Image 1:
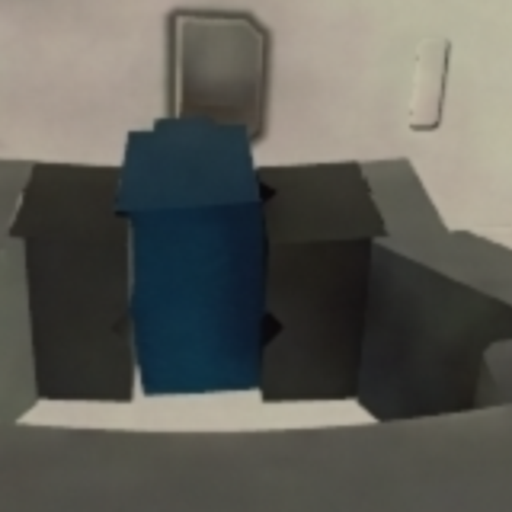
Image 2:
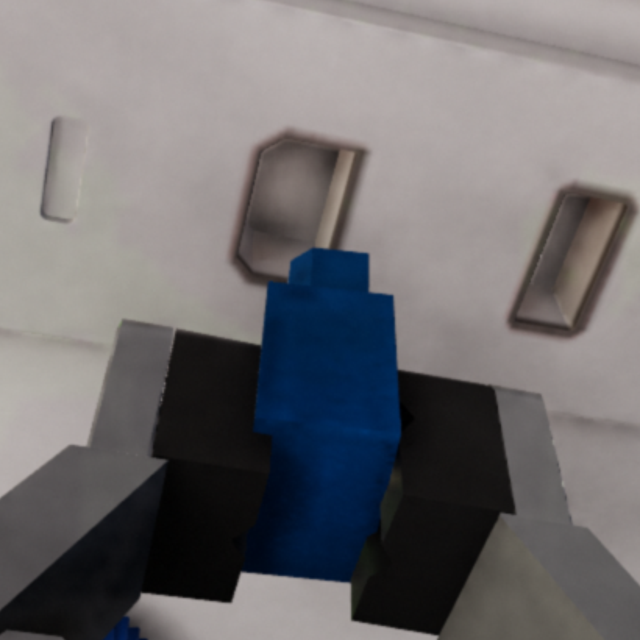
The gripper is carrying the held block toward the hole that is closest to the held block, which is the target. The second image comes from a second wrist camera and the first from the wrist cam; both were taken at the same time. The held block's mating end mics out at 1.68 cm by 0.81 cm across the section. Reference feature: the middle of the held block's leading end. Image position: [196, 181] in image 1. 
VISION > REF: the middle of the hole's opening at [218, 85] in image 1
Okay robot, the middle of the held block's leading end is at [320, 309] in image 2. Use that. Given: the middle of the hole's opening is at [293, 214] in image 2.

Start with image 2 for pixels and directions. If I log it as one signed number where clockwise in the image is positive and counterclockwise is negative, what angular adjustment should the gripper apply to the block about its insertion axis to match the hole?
6°
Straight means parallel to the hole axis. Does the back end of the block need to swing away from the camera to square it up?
No
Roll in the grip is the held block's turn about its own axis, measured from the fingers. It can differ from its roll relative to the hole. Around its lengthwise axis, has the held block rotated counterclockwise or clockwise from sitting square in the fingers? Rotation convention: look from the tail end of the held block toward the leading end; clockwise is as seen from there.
counterclockwise
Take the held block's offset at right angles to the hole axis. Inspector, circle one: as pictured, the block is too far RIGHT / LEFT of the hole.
Right
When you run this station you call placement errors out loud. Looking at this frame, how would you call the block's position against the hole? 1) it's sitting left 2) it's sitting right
2
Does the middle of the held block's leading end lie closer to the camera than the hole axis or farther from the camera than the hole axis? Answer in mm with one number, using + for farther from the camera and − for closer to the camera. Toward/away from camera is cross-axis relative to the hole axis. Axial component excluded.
0
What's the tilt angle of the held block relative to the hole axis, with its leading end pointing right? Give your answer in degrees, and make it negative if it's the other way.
5
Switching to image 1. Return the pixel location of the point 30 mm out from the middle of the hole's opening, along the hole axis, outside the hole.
[210, 216]
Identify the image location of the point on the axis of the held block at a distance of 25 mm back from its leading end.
[199, 303]
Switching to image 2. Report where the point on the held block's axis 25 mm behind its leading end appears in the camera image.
[313, 497]
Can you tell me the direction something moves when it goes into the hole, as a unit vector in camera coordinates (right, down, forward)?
[-0.07, -0.51, 0.86]
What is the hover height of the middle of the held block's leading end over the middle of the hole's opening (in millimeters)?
22 mm
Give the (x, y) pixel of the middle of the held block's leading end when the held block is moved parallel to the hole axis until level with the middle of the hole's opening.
[309, 210]
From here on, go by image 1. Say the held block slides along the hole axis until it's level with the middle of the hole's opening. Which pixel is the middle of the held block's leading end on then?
[204, 91]
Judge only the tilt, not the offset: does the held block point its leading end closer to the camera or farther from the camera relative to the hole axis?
farther
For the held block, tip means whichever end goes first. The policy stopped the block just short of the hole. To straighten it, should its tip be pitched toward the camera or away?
Its tip should be pitched toward the camera.
